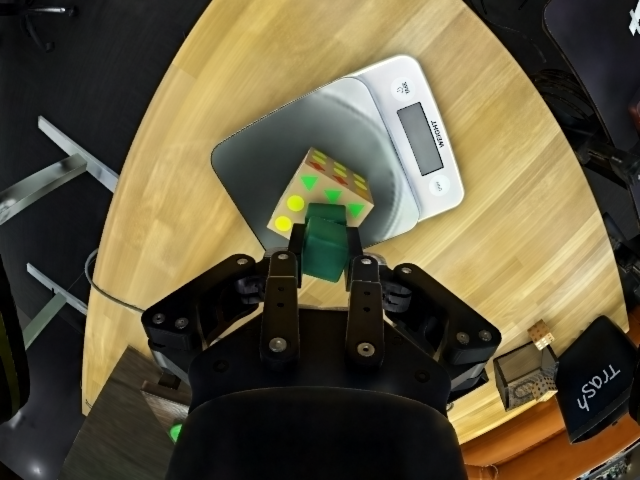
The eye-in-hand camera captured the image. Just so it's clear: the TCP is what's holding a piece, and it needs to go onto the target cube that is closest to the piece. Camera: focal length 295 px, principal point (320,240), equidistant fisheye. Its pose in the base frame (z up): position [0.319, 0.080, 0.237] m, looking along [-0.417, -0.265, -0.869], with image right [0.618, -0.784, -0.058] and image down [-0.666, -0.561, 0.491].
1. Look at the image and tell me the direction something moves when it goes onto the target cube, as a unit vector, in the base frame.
[0.00, 0.00, -1.00]
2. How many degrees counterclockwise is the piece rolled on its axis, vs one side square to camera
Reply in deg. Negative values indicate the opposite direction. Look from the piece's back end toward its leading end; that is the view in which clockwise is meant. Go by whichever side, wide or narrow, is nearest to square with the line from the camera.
-18
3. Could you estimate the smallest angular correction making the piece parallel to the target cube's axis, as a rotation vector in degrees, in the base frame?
[-2, -1, 0]
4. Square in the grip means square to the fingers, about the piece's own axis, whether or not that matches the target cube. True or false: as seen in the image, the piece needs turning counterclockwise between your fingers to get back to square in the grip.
True
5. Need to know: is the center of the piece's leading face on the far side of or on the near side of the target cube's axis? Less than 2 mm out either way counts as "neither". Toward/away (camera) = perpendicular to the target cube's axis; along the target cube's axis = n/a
neither
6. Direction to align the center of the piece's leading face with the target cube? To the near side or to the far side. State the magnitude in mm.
0.0 mm
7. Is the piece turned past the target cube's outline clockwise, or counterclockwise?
clockwise
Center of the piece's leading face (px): (324,238)
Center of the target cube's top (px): (324,237)
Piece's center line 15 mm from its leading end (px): (323,250)
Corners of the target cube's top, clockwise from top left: (304,217), (346,220), (342,256), (303,253)
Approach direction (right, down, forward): [0.06, -0.49, 0.87]
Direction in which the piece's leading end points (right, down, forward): [0.02, -0.50, 0.87]
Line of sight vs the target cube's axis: 29°
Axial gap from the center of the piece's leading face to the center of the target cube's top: 0.5 mm
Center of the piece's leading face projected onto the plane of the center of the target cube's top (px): (324,237)
